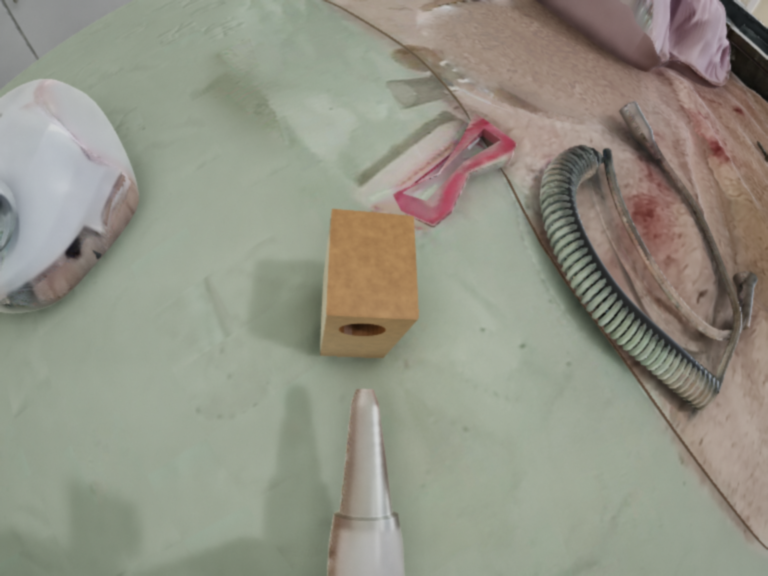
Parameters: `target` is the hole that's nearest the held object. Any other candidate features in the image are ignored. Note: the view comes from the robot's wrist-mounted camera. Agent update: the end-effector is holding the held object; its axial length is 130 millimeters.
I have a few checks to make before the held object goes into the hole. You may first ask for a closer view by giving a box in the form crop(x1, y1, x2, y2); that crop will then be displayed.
crop(220, 280, 470, 530)
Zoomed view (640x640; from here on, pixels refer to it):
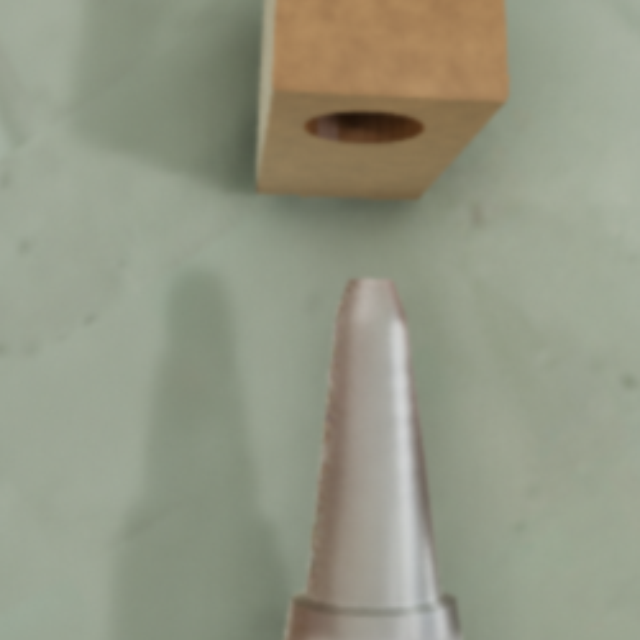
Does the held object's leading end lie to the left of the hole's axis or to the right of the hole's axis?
Right
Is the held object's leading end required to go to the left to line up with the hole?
Yes
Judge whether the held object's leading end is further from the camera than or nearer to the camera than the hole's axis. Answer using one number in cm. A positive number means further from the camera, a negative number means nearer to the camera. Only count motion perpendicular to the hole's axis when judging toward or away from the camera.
0.28
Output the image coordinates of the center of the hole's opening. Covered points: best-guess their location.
(364, 128)
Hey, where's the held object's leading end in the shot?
(370, 280)
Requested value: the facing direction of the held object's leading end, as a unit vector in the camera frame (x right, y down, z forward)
[-0.01, -0.93, 0.37]
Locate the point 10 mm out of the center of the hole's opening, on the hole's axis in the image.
(363, 217)
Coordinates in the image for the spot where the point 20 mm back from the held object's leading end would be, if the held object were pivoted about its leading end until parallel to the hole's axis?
(371, 462)
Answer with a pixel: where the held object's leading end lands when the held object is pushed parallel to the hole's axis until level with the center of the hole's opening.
(370, 135)
